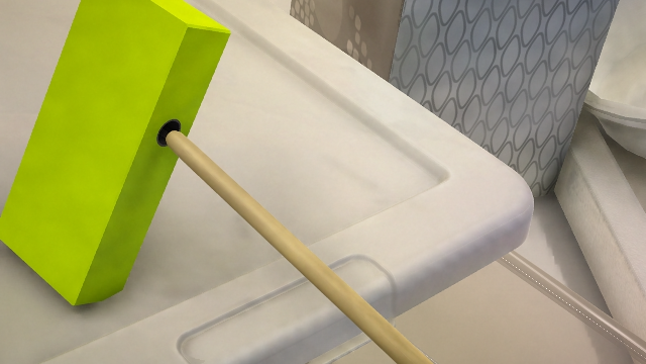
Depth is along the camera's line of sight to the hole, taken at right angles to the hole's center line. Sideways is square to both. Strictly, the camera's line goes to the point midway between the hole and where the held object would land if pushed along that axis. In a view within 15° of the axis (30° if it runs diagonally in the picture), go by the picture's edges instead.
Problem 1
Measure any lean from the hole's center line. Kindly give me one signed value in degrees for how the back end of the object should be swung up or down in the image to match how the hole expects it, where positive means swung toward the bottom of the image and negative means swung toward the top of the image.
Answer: -6°
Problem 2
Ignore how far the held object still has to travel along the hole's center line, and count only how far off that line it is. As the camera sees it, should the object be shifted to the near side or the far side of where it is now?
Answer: the far side
